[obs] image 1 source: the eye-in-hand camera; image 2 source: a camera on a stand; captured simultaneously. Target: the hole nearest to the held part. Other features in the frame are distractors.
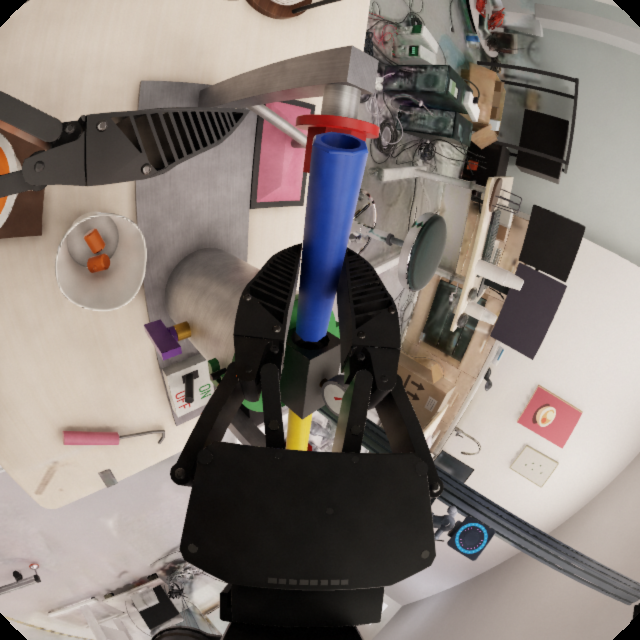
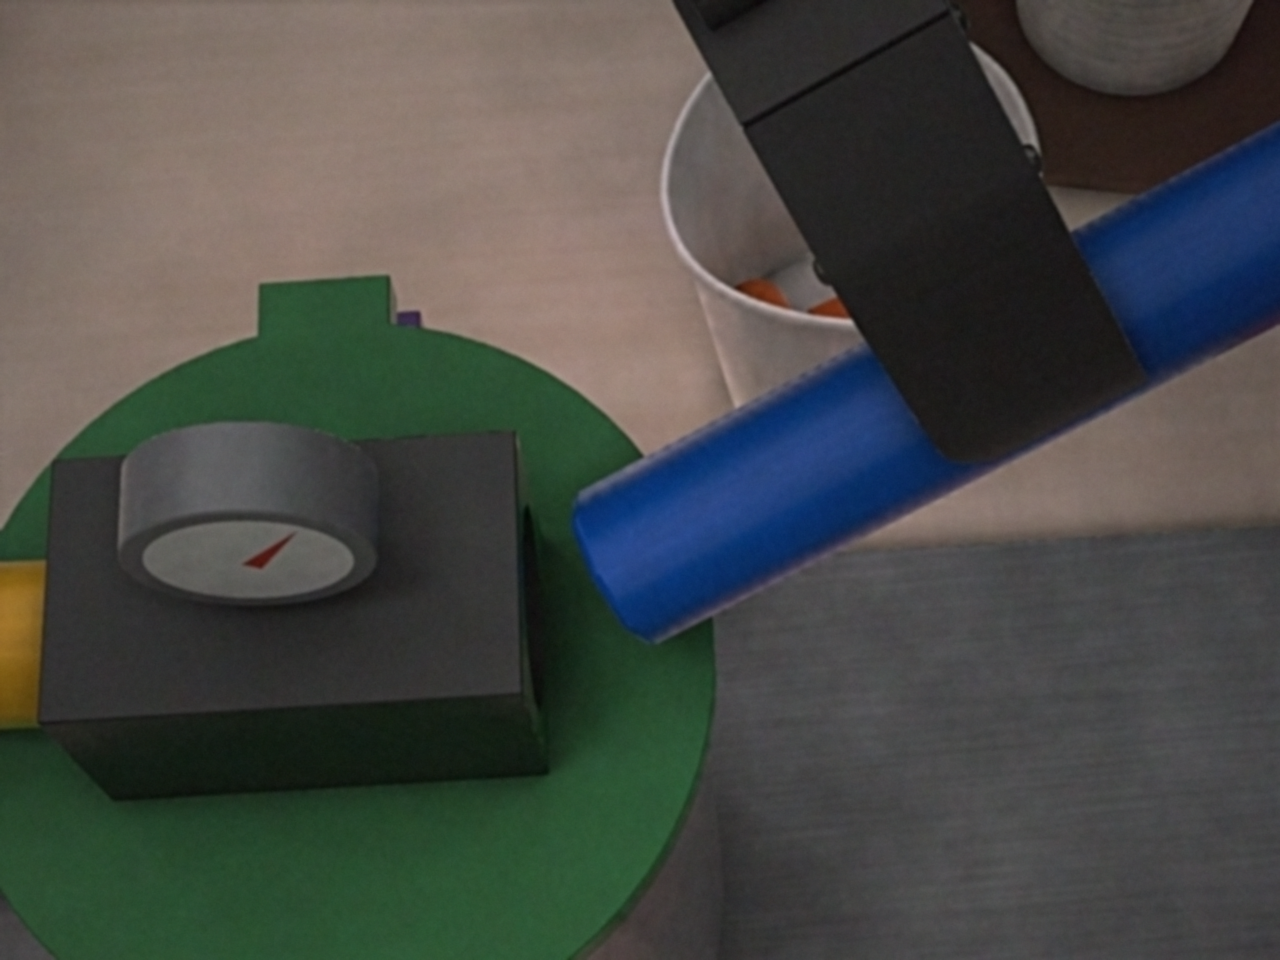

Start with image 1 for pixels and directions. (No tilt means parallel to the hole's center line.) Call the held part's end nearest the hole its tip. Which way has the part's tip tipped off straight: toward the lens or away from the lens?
Away from the lens, by 25°.
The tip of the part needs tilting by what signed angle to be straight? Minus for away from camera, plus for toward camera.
+25°
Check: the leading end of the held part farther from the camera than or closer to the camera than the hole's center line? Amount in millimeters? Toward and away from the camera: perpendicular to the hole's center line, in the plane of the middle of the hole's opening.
closer, 4.5 mm
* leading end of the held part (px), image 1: [311, 329]
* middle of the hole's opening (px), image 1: [310, 338]
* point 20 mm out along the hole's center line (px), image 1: [313, 316]
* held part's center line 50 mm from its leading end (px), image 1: [317, 285]
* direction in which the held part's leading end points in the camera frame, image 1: [-0.11, 0.56, 0.82]
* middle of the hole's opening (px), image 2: [532, 608]
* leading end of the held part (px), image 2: [608, 572]
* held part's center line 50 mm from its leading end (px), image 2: [927, 406]
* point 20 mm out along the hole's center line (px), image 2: [674, 598]
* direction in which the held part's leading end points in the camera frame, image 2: [-0.87, 0.46, 0.19]
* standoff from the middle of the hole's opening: 11.0 mm
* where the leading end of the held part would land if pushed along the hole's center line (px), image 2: [529, 577]
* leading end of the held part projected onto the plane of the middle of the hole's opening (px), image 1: [309, 341]
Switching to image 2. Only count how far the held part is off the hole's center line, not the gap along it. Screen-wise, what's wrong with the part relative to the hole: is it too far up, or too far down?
It's too far up on the screen.
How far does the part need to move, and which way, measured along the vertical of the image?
4.3 mm toward the bottom
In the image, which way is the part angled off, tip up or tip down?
Tip down
